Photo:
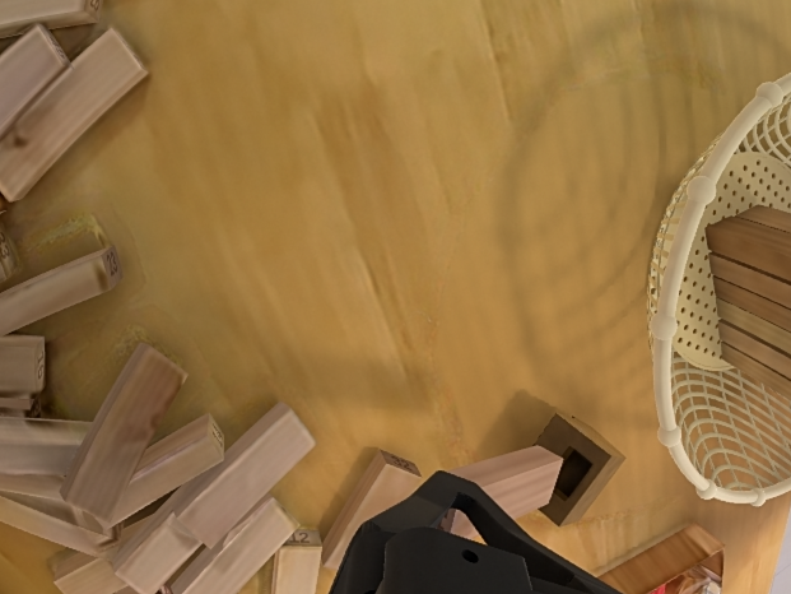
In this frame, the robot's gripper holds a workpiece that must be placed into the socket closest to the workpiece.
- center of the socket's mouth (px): (567, 473)
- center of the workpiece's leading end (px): (543, 474)
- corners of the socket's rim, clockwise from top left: (569, 444), (593, 464), (565, 502), (541, 482)
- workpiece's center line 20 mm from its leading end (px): (516, 484)
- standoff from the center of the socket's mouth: 35.4 mm
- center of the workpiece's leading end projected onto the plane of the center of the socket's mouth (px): (568, 473)
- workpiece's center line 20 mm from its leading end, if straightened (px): (525, 474)
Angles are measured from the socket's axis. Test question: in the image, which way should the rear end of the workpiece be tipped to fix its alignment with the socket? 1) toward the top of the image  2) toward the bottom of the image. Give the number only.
1
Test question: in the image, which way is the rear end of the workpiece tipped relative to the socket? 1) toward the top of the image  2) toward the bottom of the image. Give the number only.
2
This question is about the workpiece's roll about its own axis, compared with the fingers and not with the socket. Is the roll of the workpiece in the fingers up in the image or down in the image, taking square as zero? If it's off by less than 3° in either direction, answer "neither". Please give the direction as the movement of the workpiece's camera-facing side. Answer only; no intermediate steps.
up
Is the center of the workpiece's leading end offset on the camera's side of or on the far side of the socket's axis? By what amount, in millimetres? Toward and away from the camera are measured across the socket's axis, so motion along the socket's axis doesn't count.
0.5 mm to the camera's side
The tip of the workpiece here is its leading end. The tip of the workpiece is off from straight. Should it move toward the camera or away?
away
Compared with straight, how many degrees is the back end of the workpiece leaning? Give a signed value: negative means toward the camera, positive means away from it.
+12.2°
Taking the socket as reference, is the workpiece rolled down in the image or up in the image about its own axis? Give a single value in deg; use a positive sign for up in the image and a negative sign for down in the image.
12.3
